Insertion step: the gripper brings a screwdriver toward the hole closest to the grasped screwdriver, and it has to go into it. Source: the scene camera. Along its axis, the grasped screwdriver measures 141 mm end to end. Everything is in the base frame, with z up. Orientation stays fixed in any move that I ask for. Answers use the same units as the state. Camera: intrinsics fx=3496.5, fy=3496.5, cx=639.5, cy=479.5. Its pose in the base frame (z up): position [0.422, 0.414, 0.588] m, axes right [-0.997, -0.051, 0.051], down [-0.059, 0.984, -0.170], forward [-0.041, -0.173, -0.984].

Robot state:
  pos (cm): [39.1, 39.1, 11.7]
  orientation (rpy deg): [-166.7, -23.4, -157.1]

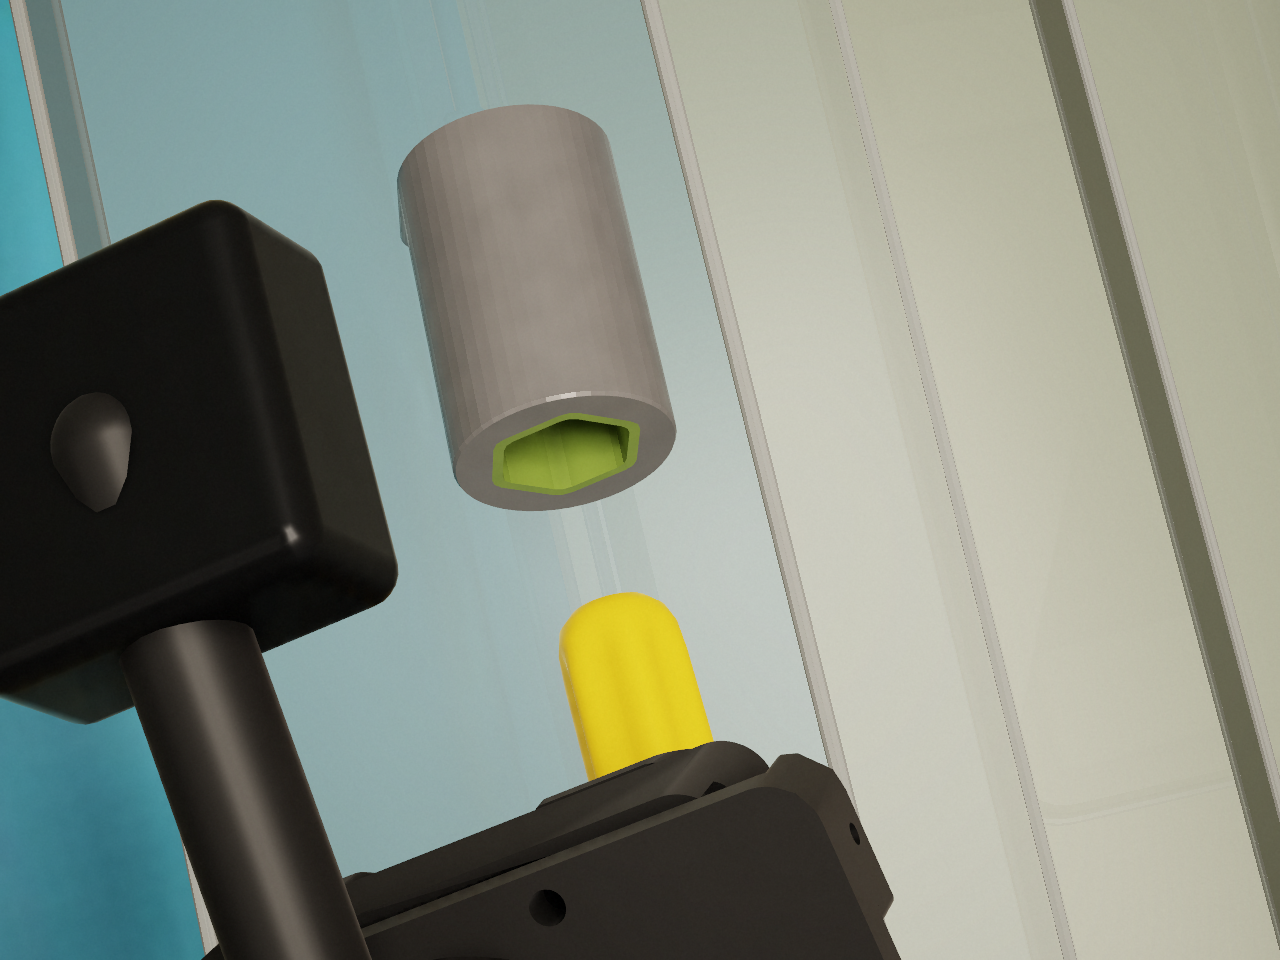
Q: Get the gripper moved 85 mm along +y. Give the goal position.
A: [39.1, 47.6, 11.7]
